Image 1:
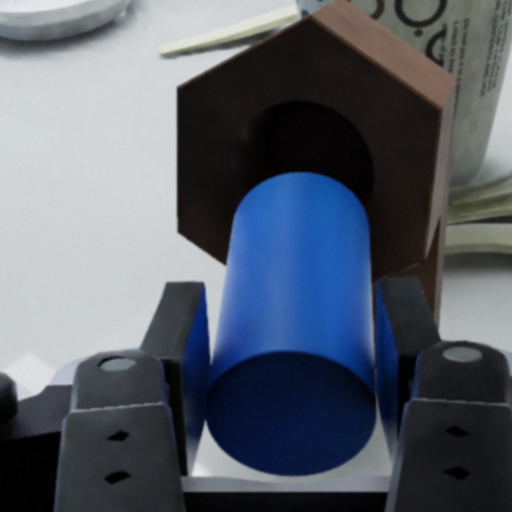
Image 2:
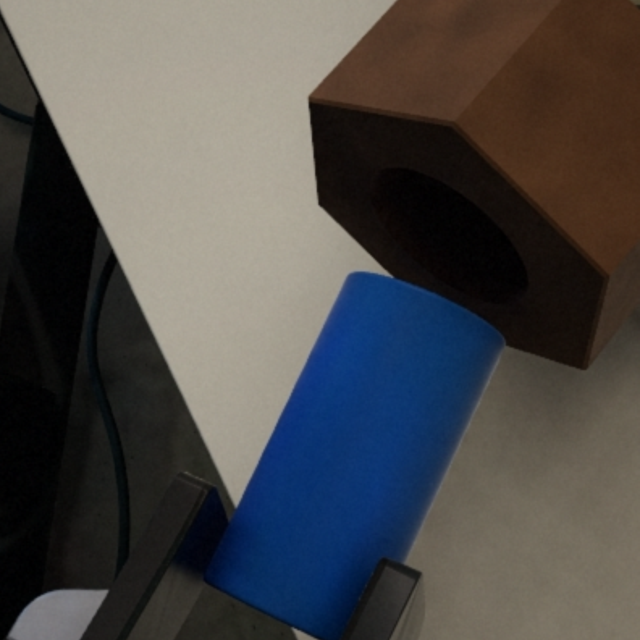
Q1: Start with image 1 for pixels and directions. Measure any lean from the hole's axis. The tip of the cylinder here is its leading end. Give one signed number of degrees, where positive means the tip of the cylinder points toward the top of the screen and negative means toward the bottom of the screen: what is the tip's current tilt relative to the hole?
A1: 14

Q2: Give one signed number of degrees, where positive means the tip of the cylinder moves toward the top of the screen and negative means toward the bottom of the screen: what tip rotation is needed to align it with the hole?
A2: -14

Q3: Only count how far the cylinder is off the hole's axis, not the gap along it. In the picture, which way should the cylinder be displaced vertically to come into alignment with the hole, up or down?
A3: Up

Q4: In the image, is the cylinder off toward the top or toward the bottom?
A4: Bottom

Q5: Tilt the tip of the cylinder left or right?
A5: Right

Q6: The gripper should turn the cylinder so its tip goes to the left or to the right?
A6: So the tip goes to the right.

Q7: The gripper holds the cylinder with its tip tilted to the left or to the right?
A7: The tip is tilted to the left.

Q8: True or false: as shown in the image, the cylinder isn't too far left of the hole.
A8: True

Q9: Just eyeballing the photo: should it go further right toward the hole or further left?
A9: It should go further left.

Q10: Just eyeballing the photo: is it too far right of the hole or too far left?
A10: It's too far right.
